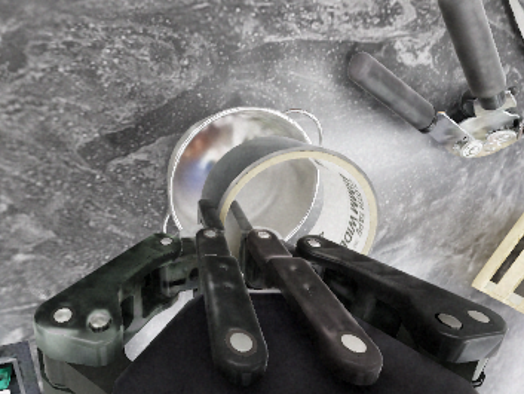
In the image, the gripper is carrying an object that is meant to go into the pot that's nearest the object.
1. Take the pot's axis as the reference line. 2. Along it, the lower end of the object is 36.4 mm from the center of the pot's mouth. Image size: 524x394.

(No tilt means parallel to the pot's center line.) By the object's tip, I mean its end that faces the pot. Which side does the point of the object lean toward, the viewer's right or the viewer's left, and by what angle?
The viewer's right, 7°
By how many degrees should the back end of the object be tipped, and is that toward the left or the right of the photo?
7°, toward the right.
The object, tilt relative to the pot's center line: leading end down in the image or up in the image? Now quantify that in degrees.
0°
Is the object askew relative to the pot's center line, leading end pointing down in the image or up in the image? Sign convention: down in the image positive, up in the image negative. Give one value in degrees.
0
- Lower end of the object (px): (266, 202)
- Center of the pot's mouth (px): (246, 188)
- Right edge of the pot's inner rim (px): (316, 185)
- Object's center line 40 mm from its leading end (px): (290, 225)
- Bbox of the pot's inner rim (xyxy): [172, 110, 316, 256]
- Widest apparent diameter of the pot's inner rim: 153 px
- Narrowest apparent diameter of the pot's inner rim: 136 px
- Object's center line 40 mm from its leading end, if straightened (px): (298, 225)
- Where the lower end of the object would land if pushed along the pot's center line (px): (245, 188)
